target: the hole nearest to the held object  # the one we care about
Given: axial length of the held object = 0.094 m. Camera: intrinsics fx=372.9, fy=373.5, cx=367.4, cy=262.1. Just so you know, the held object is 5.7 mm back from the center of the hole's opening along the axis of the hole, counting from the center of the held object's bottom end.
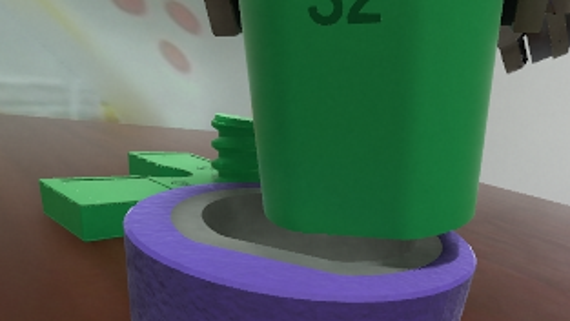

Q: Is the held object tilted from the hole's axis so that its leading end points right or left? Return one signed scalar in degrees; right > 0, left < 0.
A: +9
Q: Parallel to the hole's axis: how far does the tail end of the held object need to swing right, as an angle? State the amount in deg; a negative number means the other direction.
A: +9
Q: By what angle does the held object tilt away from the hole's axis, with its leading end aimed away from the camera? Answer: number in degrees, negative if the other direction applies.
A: +3
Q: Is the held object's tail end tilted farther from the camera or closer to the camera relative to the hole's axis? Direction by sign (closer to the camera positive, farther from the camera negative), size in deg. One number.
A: +3
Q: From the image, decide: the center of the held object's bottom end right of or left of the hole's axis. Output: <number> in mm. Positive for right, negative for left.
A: +11
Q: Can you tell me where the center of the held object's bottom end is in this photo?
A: [369, 202]
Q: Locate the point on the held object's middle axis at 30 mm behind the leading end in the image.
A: [370, 31]
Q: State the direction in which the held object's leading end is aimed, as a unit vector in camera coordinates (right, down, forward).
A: [0.00, 0.90, 0.43]
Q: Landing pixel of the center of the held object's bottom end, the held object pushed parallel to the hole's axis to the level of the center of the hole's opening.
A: [365, 229]
